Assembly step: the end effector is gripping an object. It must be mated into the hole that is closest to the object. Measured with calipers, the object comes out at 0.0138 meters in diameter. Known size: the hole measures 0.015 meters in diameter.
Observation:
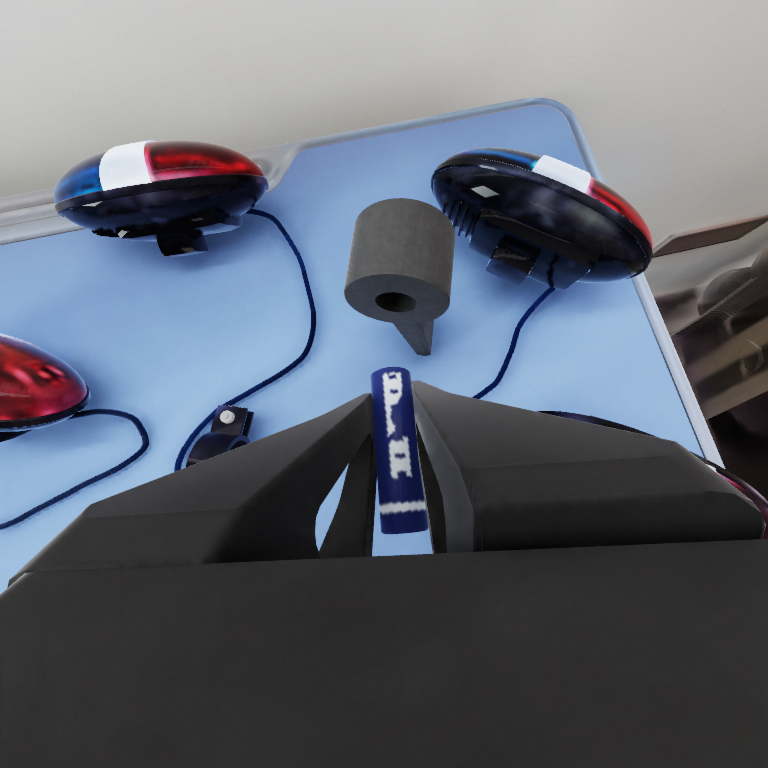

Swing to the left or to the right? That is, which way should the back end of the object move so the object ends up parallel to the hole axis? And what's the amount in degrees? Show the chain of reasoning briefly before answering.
Leading end at (389, 372)
50 mm back along its center line: (405, 531)
If it were straight, that would be at (371, 525)
The difference has a component of 32.2 px to the right
At about 3.33 px/mm, that's 32.2 / 3.33 = 9.7 mm
Its back end leans asin(9.7 / 50) = 11° that way, so its leading end points to the left
So: Left, 11°

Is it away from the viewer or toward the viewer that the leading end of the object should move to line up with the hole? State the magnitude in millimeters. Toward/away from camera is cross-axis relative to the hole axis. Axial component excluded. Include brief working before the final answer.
Leading end at (389, 372), hole at (396, 302)
Gap along the axis ≈ 25.5 mm
Pushed straight in, it lands at (398, 304)
Its miss has a component of 1.0 px away from the viewer
Scale that way ≈ 1.27 px/mm
Offset = 1.0 / 1.27 = 0.8 mm
So: Toward, 0.8 mm

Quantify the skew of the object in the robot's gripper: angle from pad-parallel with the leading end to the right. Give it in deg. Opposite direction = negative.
-1

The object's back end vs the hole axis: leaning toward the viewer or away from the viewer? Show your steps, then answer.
If it were straight, the object would be seen about 76° from end-on
It's seen about 66° from end-on
Its back end leans 76 - 66 = 10° toward the viewer, so its leading end points away from the viewer
So: Toward
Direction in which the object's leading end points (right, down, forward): [-0.08, -0.93, 0.37]
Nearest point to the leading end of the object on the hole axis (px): (387, 371)
